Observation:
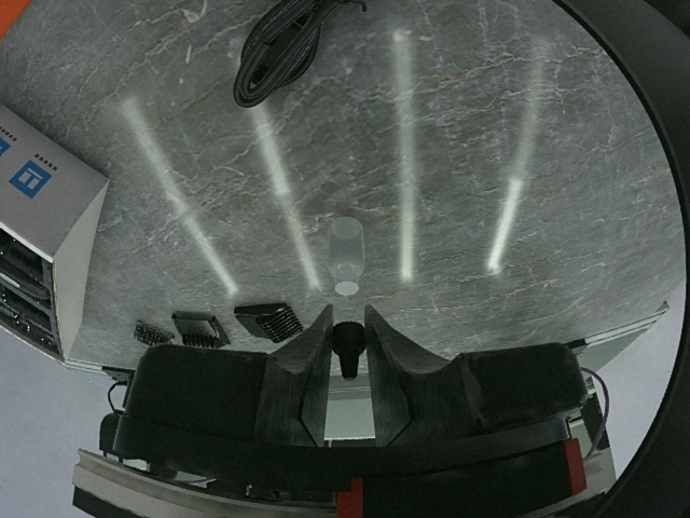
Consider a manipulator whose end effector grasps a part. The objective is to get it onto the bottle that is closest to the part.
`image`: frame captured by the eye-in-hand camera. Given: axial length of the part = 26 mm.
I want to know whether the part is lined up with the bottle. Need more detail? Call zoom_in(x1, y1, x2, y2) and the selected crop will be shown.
zoom_in(290, 270, 430, 410)
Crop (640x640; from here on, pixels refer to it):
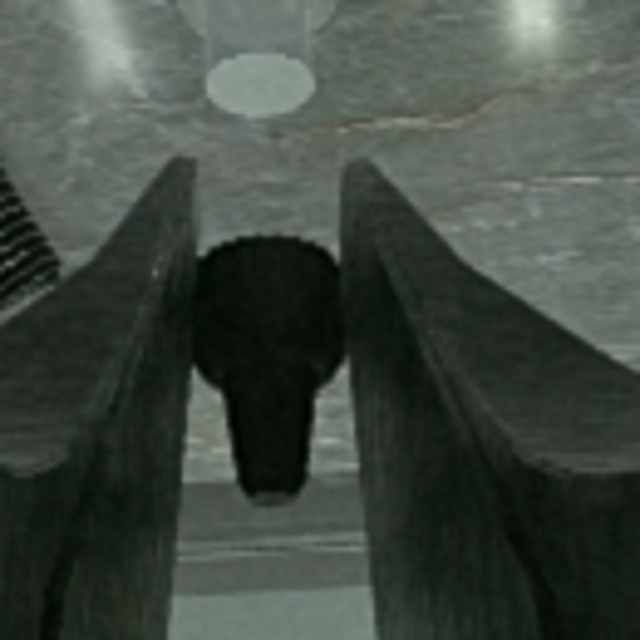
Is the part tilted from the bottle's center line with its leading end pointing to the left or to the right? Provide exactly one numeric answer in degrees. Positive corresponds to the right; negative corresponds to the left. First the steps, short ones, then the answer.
Leading end at (266, 269)
20 mm back along its center line: (271, 448)
If it were straight, that would be at (270, 447)
The difference has a component of 0.5 px to the right
At about 10.35 px/mm, that's 0.5 / 10.35 = 0.0 mm
Its rear end leans asin(0.0 / 20) = 0° that way
So: 0
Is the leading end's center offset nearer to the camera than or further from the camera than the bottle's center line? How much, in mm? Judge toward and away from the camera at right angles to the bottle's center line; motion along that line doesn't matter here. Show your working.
Leading end at (266, 269), bottle at (259, 85)
Gap along the axis ≈ 18.3 mm
Pushed straight on, it lands at (263, 124)
Its miss has a component of 38.9 px further from the camera
Scale that way ≈ 5.27 px/mm
Offset = 38.9 / 5.27 = 7.4 mm
So: 7.4 mm further
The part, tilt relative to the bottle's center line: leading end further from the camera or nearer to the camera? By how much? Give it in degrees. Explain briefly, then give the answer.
If it were straight, the part would be seen about 62° from end-on
It's seen about 62° from end-on
Its rear end leans 62 - 62 = 0°
So: 0°
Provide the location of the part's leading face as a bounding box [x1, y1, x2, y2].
[193, 233, 339, 302]
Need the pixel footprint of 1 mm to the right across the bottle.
9.3
